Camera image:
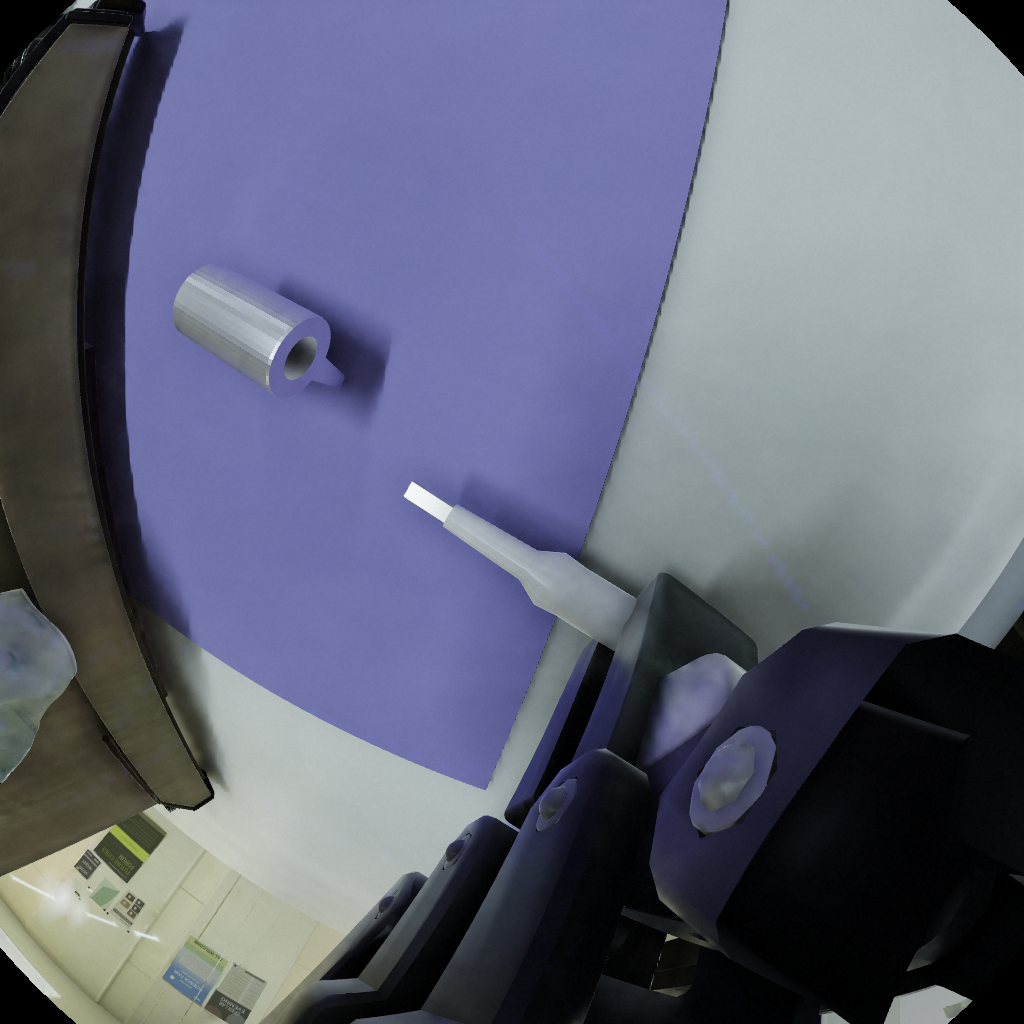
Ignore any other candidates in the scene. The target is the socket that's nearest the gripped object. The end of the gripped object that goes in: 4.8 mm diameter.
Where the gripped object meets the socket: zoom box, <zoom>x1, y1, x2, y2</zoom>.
<zoom>280, 290, 750, 760</zoom>
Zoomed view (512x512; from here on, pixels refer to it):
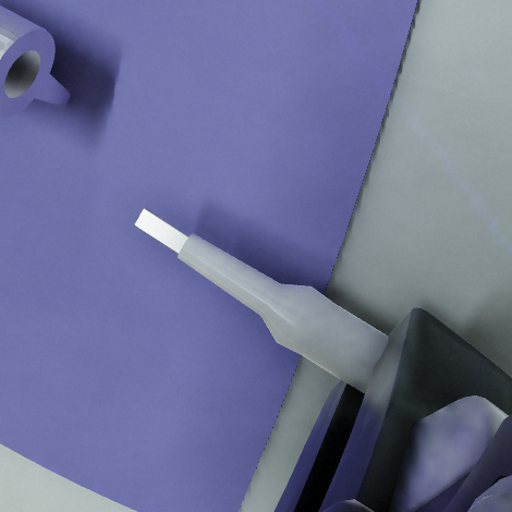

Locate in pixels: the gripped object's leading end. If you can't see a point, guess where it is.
(139, 215)

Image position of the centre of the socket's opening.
(22, 74)

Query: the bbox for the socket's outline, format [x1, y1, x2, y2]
[4, 50, 40, 97]

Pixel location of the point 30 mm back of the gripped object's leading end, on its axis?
(319, 330)

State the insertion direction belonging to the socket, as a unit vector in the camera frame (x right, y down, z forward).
[-0.85, -0.53, 0.01]

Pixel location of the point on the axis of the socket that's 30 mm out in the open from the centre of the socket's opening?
(194, 178)

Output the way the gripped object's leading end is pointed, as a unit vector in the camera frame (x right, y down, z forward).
[-0.84, -0.53, 0.02]

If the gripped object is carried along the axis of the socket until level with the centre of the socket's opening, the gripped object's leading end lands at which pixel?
(9, 131)

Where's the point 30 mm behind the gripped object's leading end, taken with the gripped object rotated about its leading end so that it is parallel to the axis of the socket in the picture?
(319, 328)

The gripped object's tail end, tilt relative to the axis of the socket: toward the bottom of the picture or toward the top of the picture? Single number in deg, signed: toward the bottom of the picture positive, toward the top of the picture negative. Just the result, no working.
0

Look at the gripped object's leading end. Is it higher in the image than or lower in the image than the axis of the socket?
lower

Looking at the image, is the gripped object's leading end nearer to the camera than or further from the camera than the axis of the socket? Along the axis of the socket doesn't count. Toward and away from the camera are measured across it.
further

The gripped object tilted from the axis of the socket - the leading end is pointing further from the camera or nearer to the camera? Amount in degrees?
further, 1°
